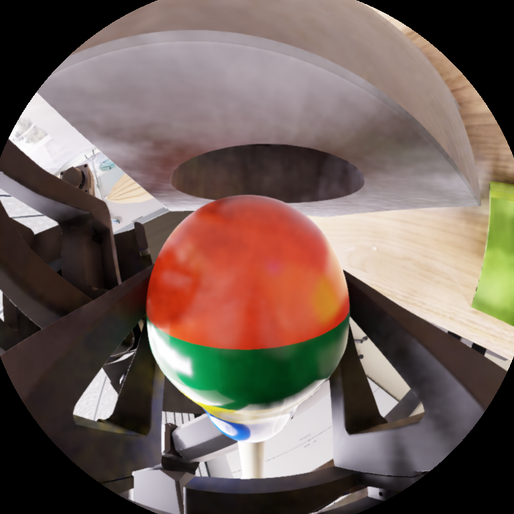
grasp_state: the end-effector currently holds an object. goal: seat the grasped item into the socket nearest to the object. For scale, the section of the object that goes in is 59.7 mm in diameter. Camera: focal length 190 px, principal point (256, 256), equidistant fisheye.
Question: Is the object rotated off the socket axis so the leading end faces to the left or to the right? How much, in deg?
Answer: 1 degree left
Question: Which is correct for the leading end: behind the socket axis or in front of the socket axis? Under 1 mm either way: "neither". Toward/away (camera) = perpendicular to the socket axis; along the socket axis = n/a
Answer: in front
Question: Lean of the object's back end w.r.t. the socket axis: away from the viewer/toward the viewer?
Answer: toward
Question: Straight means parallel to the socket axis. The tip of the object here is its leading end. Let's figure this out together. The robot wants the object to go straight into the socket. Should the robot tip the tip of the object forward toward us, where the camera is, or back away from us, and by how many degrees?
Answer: Forward toward us, 2 degrees.
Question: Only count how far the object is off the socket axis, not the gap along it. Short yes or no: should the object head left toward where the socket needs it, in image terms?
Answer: No
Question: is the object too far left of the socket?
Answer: yes
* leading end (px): (247, 198)
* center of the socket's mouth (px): (267, 187)
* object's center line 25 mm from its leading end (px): (247, 282)
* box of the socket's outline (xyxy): [170, 144, 364, 203]
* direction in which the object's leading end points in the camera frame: [0.00, -1.00, -0.08]
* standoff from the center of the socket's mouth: 5.6 mm
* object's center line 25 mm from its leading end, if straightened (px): (246, 282)
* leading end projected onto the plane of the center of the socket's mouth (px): (247, 180)
